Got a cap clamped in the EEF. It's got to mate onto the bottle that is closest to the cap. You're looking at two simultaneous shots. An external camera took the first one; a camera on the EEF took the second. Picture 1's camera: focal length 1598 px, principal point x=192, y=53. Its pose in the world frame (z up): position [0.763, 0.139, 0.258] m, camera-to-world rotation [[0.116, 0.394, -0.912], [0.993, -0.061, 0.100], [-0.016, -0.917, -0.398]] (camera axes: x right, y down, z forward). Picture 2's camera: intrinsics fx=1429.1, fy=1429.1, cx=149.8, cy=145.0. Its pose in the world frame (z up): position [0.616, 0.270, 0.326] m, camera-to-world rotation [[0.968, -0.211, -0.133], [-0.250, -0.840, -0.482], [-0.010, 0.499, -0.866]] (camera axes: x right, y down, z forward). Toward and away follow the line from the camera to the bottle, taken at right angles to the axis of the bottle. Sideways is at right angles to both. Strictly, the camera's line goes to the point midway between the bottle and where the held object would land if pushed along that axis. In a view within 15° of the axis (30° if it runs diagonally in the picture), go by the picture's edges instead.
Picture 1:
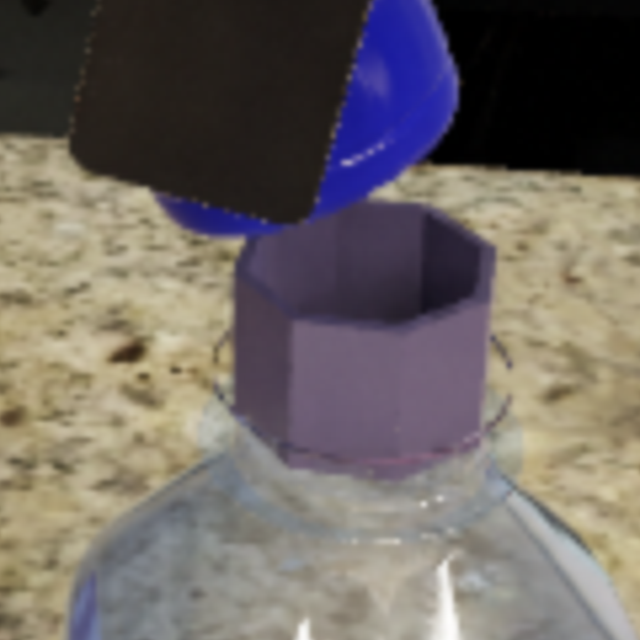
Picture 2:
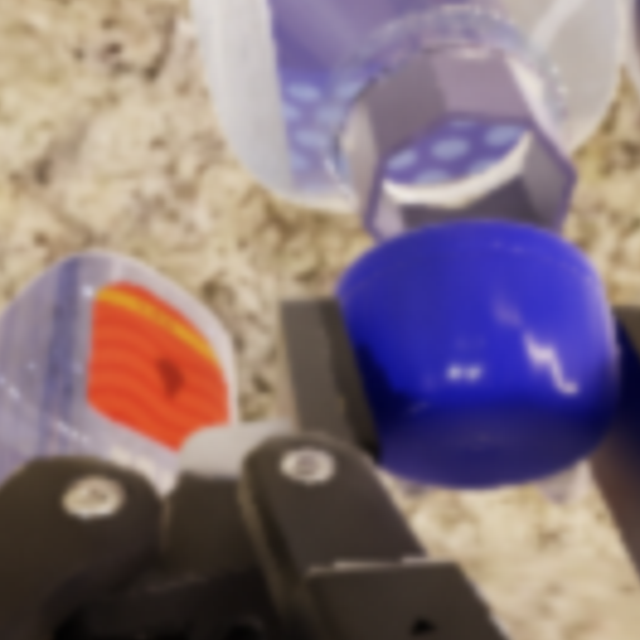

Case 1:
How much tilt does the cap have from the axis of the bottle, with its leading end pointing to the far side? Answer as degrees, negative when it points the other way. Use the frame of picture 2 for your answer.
-22
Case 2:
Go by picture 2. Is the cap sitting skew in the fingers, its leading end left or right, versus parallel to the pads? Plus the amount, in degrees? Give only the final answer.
0 deg
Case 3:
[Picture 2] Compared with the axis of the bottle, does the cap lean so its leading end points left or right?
Right
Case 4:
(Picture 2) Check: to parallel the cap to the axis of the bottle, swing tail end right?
Yes
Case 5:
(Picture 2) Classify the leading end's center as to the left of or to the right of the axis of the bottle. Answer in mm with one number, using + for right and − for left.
-3.8
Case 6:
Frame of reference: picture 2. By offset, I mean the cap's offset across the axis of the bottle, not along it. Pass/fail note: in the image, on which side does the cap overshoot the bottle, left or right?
Left
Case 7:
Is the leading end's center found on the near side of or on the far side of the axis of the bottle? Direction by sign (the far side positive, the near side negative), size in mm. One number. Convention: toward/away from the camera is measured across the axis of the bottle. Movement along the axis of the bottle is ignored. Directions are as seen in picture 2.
4.3
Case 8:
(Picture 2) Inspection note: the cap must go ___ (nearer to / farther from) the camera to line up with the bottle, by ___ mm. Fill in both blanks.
Nearer to, 4.3 mm
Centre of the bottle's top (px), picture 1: x=365, y=258
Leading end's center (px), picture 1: x=313, y=153
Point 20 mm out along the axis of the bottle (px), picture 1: x=371, y=72
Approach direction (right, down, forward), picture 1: [0.02, 0.92, 0.40]
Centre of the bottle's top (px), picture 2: x=469, y=202
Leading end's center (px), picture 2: x=463, y=286
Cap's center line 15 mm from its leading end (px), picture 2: x=475, y=402
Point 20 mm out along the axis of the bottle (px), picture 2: x=502, y=299
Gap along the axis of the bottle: 10.2 mm
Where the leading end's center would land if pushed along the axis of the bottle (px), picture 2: x=448, y=239
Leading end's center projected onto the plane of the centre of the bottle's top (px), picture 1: x=312, y=245
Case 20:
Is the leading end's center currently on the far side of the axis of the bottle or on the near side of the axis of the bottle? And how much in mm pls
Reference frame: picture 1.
Far side, 2.2 mm
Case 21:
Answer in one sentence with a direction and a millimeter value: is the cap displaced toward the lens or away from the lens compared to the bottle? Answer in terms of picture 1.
It is displaced 2.2 mm away from the lens.
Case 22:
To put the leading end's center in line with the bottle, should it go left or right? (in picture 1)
Right
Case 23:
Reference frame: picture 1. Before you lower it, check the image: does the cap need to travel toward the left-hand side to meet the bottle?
No
